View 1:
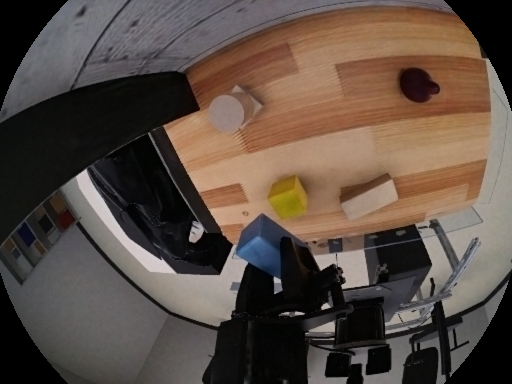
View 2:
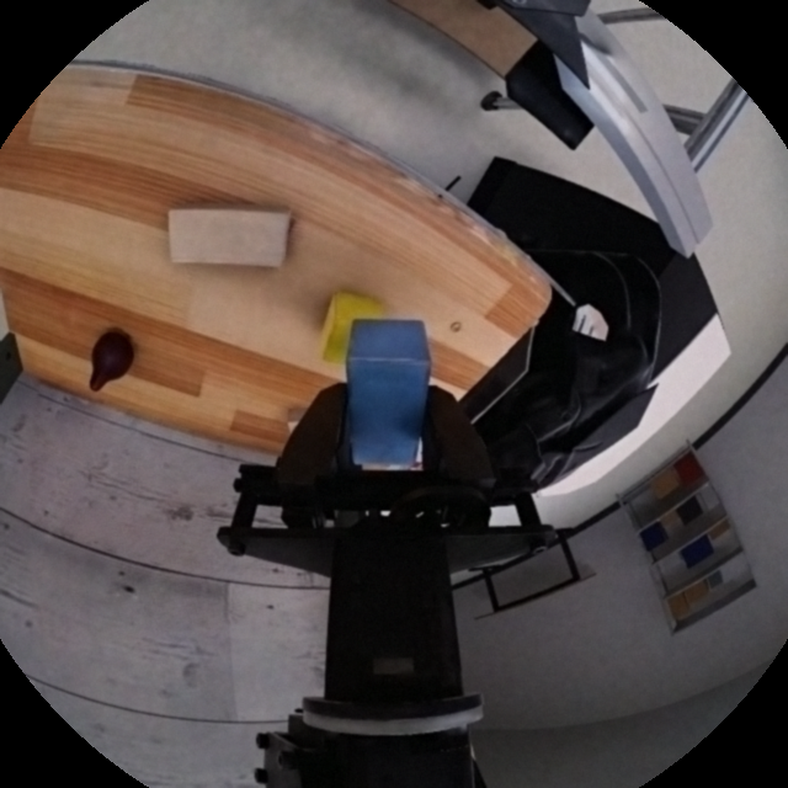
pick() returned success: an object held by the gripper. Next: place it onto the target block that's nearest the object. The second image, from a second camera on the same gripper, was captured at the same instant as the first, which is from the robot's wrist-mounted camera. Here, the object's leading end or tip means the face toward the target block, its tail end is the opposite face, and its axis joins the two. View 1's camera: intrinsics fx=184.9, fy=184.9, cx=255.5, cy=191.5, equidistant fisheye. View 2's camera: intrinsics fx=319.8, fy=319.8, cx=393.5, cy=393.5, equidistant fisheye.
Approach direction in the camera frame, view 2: [-0.16, -0.72, 0.68]
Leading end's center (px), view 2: (386, 376)
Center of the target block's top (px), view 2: (354, 345)
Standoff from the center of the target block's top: 32.7 mm
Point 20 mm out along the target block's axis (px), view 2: (357, 369)
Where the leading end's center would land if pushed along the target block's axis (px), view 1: (282, 215)

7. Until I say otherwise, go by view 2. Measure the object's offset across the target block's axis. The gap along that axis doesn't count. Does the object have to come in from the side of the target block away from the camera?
No
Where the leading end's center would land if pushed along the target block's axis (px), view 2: (377, 334)
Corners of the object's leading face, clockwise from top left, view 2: (351, 317), (424, 318), (412, 421), (356, 420)
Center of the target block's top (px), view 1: (286, 206)
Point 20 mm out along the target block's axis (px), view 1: (284, 219)
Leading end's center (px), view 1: (277, 239)

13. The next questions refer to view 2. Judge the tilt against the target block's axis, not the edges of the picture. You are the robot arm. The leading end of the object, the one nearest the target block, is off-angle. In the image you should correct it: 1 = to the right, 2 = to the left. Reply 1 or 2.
2

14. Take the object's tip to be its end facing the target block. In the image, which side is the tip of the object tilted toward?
Right

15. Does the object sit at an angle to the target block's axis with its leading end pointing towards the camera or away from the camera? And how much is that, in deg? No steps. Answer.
4° away

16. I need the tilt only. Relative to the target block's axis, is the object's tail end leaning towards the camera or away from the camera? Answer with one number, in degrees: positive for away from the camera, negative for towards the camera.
-4

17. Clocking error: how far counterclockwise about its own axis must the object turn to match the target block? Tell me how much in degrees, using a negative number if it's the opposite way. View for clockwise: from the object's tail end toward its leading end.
-19

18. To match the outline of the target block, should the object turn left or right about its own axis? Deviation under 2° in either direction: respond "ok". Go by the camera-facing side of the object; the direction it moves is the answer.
Right
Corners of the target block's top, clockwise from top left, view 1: (266, 198), (293, 188), (306, 213), (280, 220)
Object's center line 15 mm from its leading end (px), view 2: (386, 398)
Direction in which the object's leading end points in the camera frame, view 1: [0.12, -0.51, 0.85]
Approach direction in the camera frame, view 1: [0.25, -0.55, 0.79]

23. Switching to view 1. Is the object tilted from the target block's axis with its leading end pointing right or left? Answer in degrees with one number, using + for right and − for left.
-7

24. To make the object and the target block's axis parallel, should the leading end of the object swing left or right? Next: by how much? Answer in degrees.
7° right
